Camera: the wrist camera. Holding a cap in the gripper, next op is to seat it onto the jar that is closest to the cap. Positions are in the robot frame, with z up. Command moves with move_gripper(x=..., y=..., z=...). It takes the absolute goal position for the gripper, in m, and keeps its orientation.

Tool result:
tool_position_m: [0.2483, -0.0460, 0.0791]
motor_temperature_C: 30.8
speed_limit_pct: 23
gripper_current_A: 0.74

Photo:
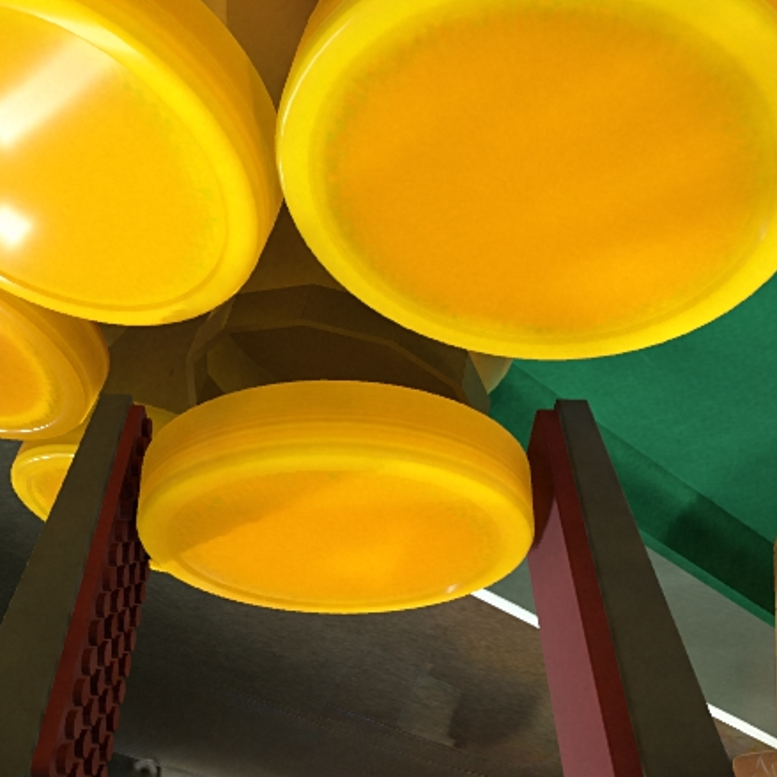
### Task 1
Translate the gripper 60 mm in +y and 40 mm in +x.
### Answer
move_gripper(x=0.2883, y=0.0140, z=0.0791)

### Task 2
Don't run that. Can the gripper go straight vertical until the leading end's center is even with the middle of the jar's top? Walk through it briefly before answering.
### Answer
Now at [0.2483, -0.0460, 0.0791]
Move by [0.0000, 0.0000, -0.0156]
x: 0.2483 + 0.0000 = 0.2483
y: -0.0460 + 0.0000 = -0.0460
z: 0.0791 - 0.0156 = 0.0635
Final answer: move_gripper(x=0.2483, y=-0.0460, z=0.0635)
